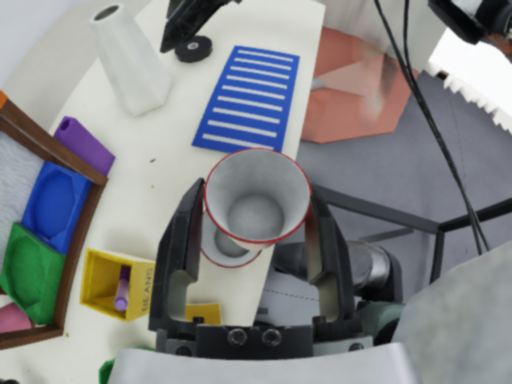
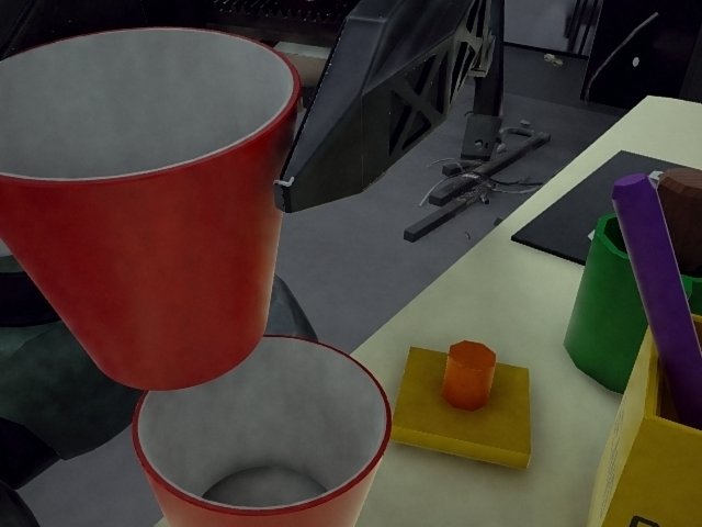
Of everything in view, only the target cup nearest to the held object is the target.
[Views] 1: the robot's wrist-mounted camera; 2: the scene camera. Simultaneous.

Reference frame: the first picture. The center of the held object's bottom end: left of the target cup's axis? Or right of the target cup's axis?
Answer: right
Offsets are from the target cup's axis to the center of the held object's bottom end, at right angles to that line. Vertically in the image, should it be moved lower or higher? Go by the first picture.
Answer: Lower
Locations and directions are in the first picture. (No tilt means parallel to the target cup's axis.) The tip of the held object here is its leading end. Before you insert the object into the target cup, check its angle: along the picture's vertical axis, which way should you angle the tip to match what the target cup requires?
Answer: Up
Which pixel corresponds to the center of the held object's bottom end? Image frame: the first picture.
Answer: (255, 225)
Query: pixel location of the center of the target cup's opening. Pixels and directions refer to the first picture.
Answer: (231, 232)
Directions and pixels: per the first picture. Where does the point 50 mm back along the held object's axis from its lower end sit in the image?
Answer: (258, 190)
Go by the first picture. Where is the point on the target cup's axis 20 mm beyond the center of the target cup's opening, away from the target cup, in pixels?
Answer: (228, 228)
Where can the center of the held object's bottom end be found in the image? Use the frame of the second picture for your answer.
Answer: (180, 322)
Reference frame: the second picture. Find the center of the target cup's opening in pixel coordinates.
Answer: (265, 409)
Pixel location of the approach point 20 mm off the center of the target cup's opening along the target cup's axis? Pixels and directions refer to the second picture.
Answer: (265, 332)
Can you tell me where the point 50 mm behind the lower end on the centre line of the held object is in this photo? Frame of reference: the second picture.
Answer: (123, 89)
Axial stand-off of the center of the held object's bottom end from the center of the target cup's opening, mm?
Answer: 18.5 mm
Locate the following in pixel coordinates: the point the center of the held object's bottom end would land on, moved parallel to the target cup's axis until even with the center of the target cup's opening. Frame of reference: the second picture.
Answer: (185, 393)
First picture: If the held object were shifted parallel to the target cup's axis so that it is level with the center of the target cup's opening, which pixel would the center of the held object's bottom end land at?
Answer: (254, 229)
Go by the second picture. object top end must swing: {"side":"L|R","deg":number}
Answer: {"side":"R","deg":6}
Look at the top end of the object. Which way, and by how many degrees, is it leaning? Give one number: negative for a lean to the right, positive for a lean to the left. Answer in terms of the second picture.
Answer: +6°
